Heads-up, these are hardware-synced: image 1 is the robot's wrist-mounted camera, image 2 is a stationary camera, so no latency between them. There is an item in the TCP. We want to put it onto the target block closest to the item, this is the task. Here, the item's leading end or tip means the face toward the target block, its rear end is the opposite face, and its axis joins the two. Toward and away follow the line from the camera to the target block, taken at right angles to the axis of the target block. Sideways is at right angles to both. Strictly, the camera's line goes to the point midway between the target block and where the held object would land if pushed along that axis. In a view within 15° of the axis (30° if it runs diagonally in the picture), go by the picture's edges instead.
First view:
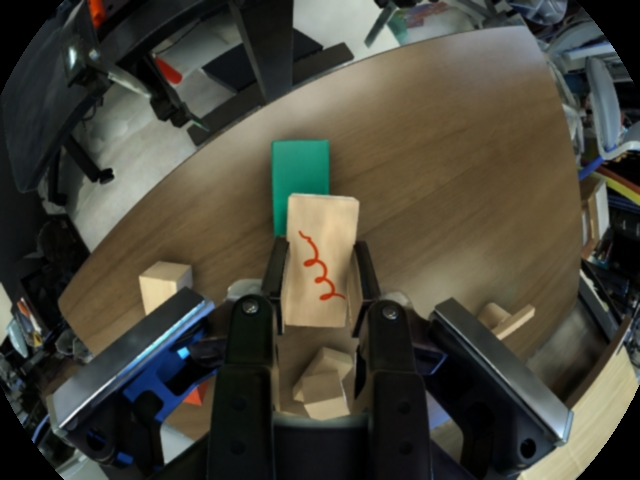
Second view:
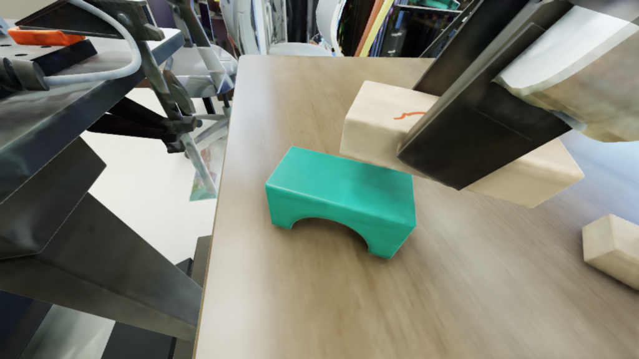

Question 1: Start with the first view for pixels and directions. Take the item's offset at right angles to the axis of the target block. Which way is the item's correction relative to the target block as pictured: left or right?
Left
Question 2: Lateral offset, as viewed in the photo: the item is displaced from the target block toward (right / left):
Right
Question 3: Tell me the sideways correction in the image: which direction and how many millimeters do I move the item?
Left, 7.1 mm
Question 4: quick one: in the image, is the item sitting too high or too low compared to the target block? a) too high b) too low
b
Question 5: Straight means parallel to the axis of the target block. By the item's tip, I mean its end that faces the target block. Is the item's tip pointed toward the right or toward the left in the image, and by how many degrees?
Toward the right, 5°
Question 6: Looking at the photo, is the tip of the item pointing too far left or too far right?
It's pointing too far right.
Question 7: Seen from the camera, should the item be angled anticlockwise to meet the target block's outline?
Yes
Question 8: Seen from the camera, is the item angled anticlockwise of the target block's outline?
No
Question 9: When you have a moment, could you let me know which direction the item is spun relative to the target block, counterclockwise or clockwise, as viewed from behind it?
Clockwise
